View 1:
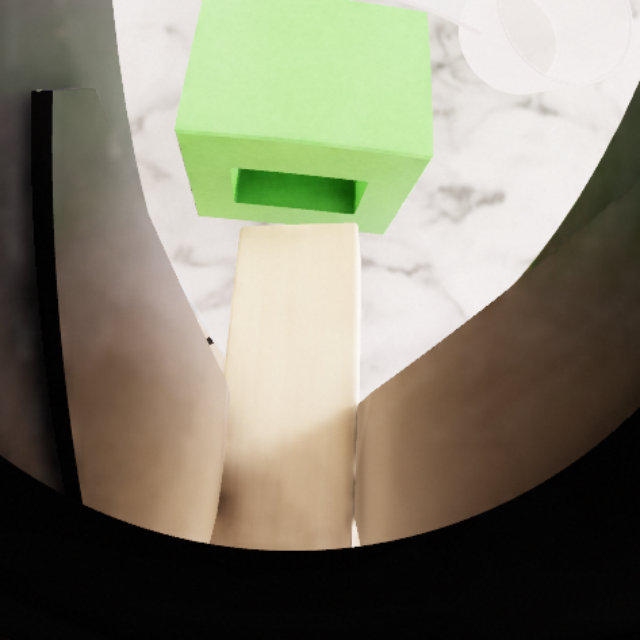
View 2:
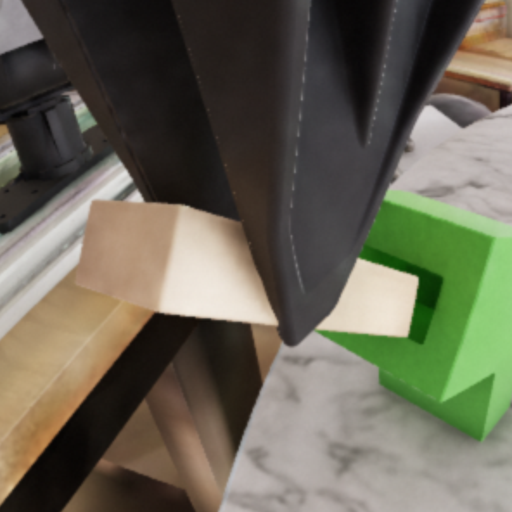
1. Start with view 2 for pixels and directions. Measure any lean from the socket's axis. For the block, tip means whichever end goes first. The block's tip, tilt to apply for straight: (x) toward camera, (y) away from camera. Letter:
x

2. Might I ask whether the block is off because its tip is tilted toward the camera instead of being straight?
No

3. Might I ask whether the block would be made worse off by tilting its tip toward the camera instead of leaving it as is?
No

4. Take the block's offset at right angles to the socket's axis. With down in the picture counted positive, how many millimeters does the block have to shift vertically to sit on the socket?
-1.1 mm

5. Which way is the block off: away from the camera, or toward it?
toward

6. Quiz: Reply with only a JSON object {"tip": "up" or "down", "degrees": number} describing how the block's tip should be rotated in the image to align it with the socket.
{"tip": "up", "degrees": 10.5}

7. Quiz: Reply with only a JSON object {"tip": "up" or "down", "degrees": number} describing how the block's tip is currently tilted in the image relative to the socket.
{"tip": "down", "degrees": 10.5}

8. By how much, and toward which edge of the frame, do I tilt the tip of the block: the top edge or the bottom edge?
10.5° toward the top edge

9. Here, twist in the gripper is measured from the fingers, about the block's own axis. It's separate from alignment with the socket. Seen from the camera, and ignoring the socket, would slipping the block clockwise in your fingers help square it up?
Yes

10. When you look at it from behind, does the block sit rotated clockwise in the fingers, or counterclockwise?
counterclockwise

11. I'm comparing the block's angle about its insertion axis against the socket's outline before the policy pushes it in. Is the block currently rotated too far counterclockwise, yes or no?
Yes.

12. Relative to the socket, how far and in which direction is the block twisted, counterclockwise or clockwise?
It's twisted 12.6° counterclockwise.
